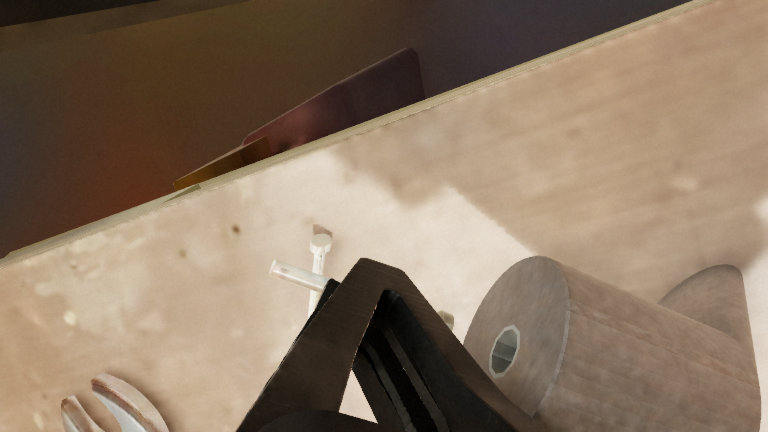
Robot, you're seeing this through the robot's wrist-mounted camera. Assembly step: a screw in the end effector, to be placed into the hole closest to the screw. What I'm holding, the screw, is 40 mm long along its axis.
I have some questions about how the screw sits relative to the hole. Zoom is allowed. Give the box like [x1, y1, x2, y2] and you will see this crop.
[420, 280, 540, 400]
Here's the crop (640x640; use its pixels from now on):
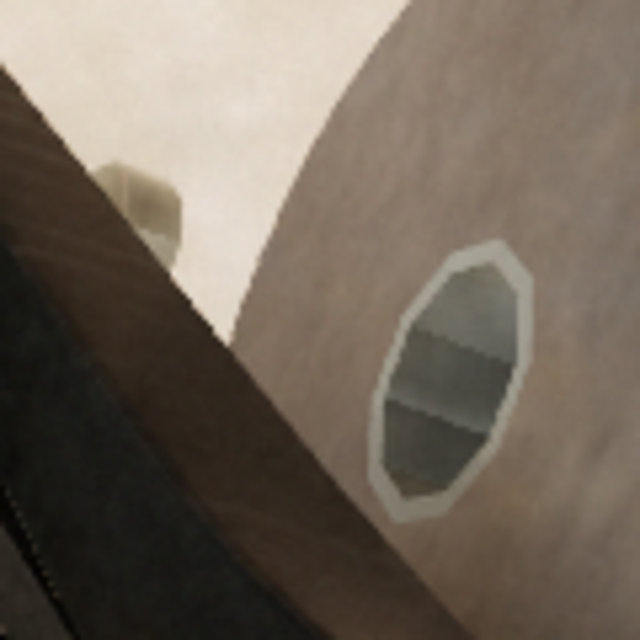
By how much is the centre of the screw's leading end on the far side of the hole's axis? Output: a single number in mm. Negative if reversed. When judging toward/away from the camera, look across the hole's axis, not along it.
5.7
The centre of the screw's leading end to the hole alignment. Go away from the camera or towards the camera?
towards
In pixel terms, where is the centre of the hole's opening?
[448, 380]
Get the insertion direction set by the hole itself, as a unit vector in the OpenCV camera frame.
[0.89, 0.37, 0.25]
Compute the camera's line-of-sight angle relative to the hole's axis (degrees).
63.2 deg
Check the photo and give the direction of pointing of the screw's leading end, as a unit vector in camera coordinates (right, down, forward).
[0.91, 0.35, 0.25]
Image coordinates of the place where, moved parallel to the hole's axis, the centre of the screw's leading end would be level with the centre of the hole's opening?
[391, 350]
